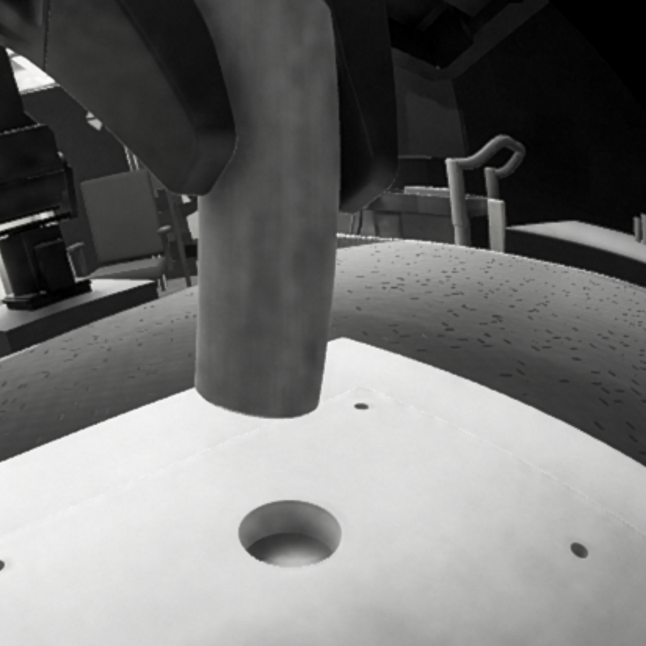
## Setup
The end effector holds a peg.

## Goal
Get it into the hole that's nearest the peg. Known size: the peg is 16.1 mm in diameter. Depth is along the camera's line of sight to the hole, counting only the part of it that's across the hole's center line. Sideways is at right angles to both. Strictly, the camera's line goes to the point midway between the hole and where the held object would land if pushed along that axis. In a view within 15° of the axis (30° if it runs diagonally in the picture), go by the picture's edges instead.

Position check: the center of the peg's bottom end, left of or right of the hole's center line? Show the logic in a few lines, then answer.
Lower end at (256, 395), hole at (290, 530)
Gap along the axis ≈ 25.8 mm
Pushed straight in, it lands at (264, 551)
Its miss has a component of 25.7 px left
Scale that way ≈ 6.15 px/mm
Offset = 25.7 / 6.15 = 4.2 mm
So: left

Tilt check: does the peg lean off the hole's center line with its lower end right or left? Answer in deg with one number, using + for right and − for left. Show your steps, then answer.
Lower end at (256, 395)
30 mm back along its center line: (267, 153)
If it were straight, that would be at (216, 153)
The difference has a component of 50.0 px right
At about 8.86 px/mm, that's 50.0 / 8.86 = 5.6 mm
Its upper end leans asin(5.6 / 30) = 11° that way, so its lower end points left
So: -11

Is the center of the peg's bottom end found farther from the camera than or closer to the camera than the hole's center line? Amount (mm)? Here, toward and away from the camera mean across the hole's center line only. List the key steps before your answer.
Lower end at (256, 395), hole at (290, 530)
Gap along the axis ≈ 25.8 mm
Pushed straight in, it lands at (264, 551)
Its miss has a component of 21.4 px closer to the camera
Scale that way ≈ 4.04 px/mm
Offset = 21.4 / 4.04 = 5.3 mm
So: 5.3 mm closer
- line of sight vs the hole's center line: 52°
